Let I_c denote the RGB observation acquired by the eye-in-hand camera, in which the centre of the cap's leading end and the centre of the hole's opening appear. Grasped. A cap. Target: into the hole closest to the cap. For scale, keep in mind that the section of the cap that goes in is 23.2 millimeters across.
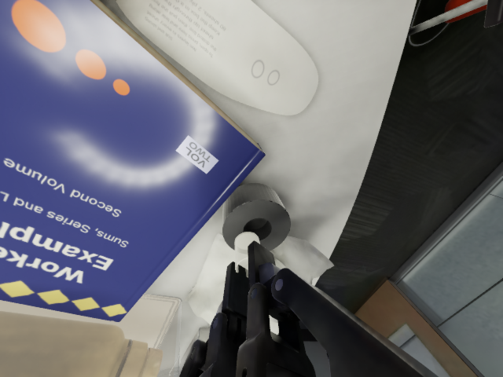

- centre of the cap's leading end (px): (246, 240)
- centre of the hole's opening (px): (257, 230)
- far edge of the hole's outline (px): (259, 240)
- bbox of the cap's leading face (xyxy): [234, 231, 258, 249]
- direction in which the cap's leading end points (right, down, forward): [-0.12, -0.45, 0.89]
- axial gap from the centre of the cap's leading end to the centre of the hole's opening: 7.4 mm
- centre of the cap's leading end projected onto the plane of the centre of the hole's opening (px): (245, 235)

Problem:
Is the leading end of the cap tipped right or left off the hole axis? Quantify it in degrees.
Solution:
right, 1.3°

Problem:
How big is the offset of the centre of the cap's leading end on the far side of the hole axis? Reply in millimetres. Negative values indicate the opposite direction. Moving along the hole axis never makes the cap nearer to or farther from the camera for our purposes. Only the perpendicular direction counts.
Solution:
3.1

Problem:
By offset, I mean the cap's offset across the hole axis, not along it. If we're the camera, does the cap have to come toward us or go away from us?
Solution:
toward us

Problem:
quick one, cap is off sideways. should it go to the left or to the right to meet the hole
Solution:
to the right

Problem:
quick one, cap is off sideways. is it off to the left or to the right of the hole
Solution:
to the left
